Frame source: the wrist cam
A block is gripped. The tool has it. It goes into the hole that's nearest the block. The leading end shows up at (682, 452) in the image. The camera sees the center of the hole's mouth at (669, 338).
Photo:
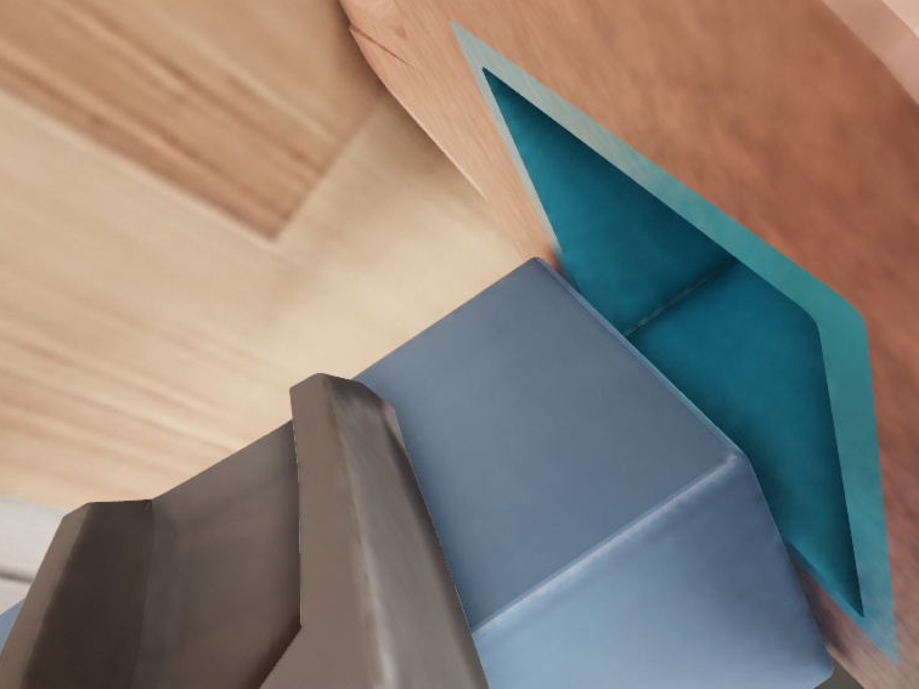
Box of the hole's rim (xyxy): [479, 63, 864, 620]
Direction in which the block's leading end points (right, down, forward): [0.83, -0.56, 0.01]
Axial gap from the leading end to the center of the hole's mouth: 0.5 mm
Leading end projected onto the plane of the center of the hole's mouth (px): (686, 448)
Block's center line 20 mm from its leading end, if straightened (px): (485, 588)

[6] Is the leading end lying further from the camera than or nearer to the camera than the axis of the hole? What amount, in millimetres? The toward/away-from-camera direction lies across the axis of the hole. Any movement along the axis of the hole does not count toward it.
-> Further, 18.6 mm

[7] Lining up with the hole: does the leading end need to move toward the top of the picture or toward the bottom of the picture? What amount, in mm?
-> Up, 7.2 mm

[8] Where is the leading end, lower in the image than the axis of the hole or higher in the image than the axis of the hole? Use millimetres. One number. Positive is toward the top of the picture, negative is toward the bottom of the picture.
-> -7.2

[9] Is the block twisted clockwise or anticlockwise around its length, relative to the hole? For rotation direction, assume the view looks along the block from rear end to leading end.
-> Anticlockwise

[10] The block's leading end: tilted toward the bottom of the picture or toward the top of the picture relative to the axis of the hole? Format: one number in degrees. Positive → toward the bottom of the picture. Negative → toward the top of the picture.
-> 1

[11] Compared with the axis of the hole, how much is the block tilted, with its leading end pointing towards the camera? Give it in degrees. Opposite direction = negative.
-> 1

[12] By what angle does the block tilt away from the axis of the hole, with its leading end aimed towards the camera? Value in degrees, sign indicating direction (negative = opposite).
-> 1

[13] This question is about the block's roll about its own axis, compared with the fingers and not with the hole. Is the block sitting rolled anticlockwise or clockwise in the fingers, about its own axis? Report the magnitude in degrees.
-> Anticlockwise, 6°
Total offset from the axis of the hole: 19.9 mm
